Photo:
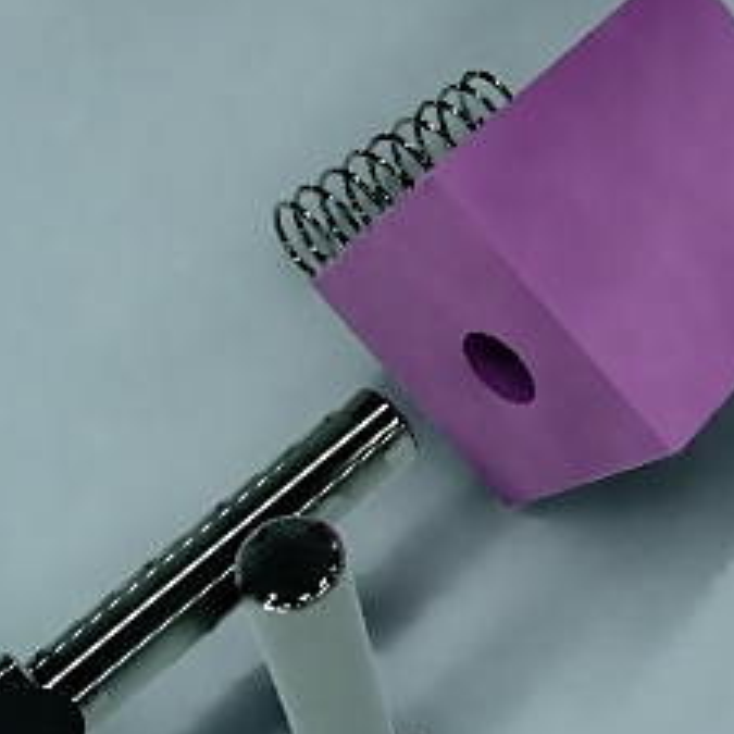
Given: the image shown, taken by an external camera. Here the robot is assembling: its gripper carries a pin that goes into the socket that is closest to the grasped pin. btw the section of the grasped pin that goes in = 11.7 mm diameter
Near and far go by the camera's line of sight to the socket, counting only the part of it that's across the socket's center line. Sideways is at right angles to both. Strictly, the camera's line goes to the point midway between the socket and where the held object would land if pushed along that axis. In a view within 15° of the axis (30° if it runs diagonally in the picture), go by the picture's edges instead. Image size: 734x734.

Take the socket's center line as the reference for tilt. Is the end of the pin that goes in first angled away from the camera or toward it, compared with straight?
toward
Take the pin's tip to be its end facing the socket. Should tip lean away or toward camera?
away
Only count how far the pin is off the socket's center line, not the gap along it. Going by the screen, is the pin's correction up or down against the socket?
The correction is down on the screen.
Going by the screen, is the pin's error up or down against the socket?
The error is up on the screen.
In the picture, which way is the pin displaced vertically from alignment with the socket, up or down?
Up
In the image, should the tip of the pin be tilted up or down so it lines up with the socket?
up
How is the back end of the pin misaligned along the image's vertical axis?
Tilted up
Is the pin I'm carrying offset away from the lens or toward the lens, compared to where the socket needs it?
It's offset away from the lens.
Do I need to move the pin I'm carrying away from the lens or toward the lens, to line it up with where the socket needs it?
I need to move it toward the lens.
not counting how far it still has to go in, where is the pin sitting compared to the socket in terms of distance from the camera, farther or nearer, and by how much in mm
farther, 2.3 mm
